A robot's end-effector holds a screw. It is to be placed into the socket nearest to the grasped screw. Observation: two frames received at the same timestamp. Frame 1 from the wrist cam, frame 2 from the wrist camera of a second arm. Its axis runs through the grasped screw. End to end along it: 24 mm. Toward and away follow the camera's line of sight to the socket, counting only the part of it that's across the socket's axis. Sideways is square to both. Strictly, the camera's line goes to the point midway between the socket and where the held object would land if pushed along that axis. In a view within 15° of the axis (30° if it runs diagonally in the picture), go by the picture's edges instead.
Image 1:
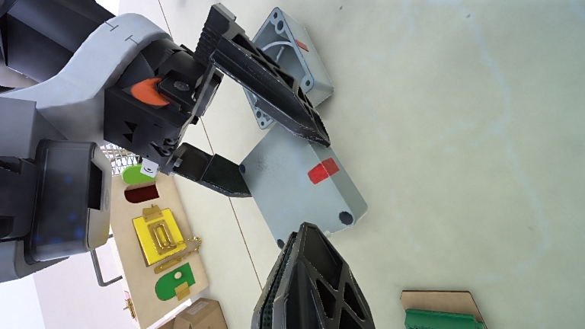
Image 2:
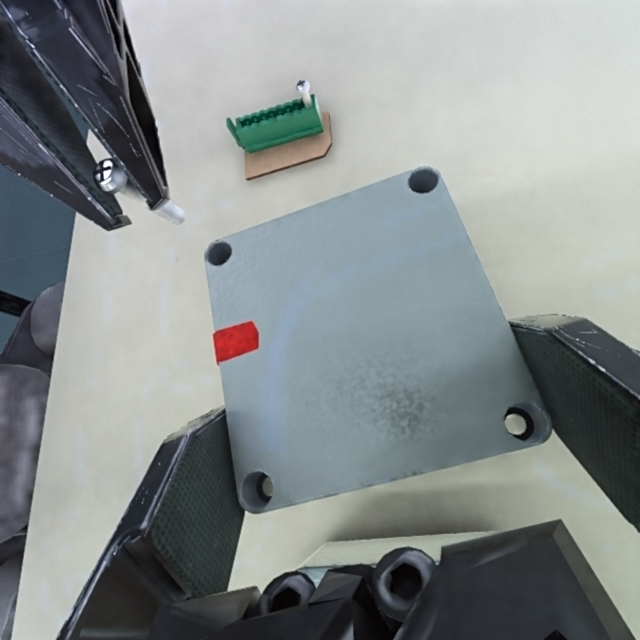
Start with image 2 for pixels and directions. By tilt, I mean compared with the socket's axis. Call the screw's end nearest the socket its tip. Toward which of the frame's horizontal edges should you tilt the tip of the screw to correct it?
Toward the bottom edge

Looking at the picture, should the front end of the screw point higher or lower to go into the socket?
lower
